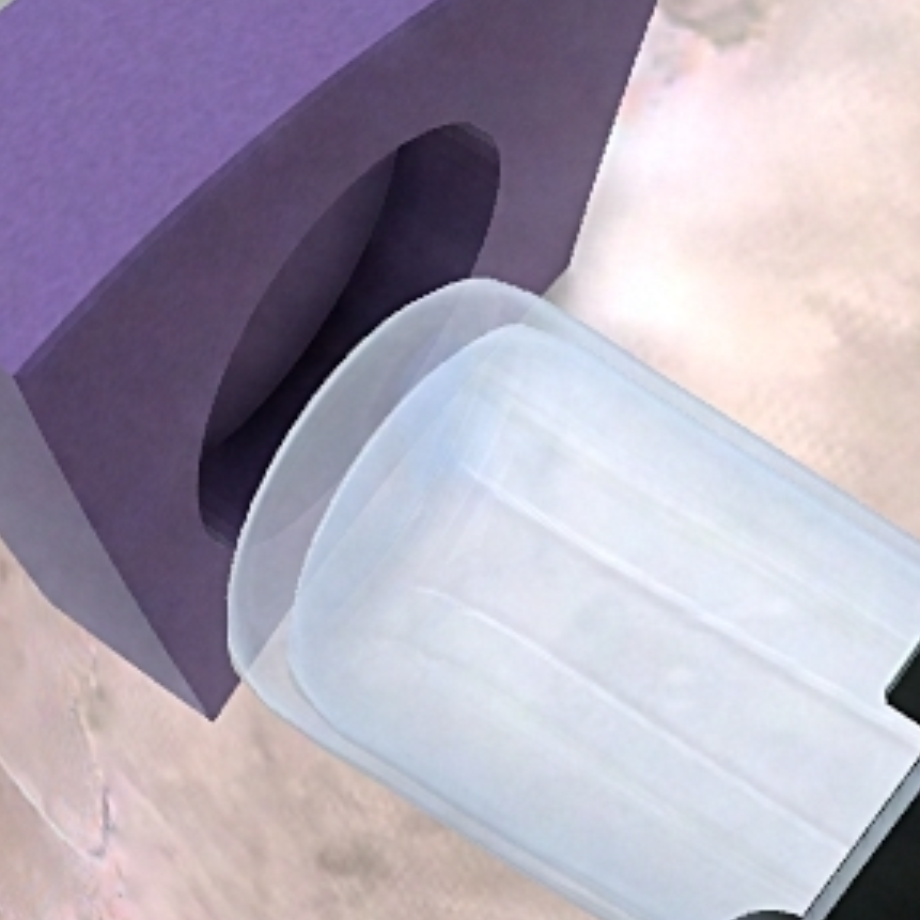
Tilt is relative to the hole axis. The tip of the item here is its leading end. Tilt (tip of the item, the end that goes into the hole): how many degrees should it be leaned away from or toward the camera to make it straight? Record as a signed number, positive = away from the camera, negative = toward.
-4°
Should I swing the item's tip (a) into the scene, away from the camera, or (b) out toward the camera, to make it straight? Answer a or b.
b
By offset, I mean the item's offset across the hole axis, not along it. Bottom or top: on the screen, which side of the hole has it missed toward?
bottom
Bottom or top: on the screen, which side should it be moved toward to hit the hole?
top
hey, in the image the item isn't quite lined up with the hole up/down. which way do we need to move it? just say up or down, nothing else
up
